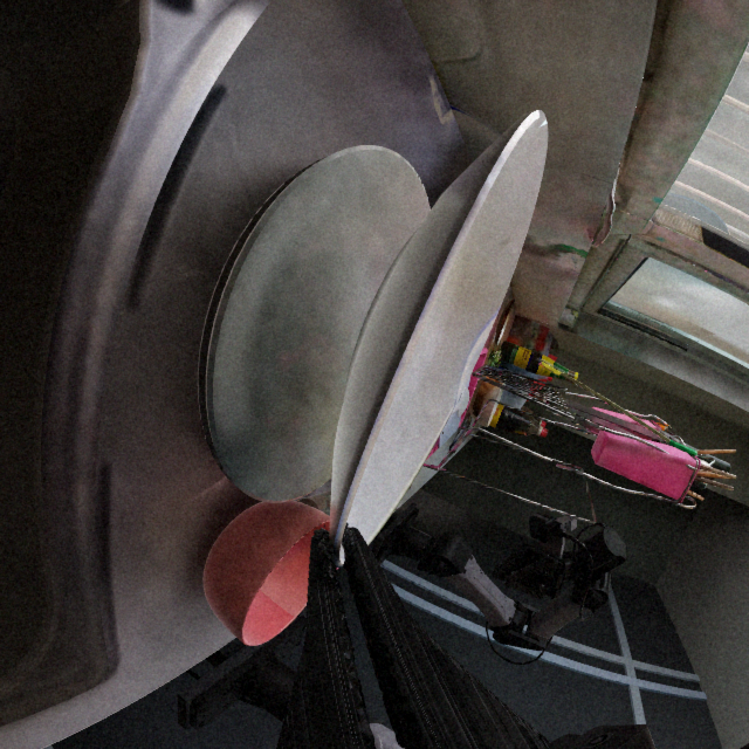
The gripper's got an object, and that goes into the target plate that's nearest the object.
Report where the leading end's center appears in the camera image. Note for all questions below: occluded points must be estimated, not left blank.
(408, 325)
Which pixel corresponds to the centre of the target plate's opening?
(358, 338)
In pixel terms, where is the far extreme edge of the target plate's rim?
(411, 353)
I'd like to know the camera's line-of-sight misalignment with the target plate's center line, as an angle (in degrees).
63.3°
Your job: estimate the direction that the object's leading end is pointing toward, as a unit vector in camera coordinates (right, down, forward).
[-0.86, -0.43, 0.28]
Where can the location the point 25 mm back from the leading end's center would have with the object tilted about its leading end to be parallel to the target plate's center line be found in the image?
(460, 343)
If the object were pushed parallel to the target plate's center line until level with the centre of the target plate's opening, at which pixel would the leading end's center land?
(344, 304)
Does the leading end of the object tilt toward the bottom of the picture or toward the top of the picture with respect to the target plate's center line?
Up
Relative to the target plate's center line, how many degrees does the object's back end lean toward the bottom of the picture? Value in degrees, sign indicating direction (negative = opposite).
4.7
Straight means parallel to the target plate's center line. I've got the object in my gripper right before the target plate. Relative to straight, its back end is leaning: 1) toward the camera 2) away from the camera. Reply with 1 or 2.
2
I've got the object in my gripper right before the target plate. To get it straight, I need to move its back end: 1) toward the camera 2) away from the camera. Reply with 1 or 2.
1
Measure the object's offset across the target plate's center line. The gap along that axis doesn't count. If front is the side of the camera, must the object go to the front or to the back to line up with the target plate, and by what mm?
To the back, 26.3 mm.
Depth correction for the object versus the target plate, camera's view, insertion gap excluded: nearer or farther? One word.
farther
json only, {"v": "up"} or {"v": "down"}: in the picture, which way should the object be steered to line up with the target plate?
{"v": "down"}
